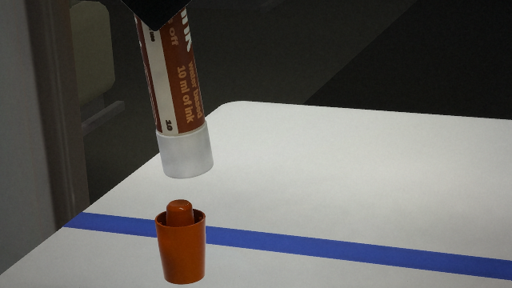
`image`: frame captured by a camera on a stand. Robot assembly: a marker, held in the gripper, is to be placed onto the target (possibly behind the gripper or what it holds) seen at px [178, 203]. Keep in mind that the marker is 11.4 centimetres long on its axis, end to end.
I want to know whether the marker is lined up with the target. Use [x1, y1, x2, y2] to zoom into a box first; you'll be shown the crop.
[100, 90, 250, 240]
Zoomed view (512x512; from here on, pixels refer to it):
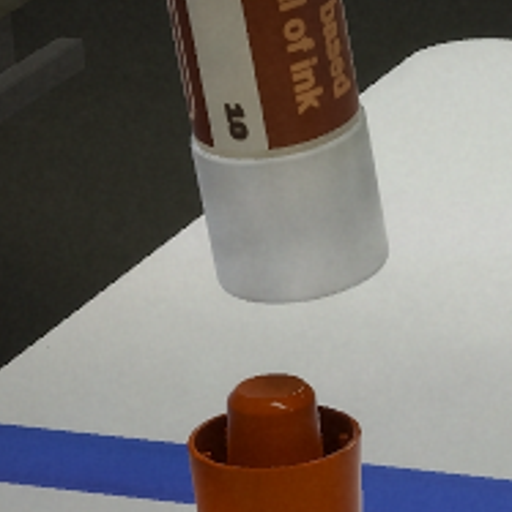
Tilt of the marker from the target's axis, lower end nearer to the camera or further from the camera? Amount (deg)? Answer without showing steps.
4.4° further
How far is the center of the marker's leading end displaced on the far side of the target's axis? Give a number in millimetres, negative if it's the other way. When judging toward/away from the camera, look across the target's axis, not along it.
3.9
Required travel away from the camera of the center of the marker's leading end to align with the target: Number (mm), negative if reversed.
-3.9
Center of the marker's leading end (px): (303, 265)
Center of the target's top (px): (270, 386)
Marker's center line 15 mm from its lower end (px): (279, 134)
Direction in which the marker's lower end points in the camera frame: [0.14, 0.90, 0.41]
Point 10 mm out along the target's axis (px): (263, 296)
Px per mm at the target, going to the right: 9.7
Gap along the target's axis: 11.5 mm
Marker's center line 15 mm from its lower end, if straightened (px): (293, 128)
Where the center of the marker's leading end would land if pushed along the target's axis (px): (311, 369)
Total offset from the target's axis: 5.9 mm
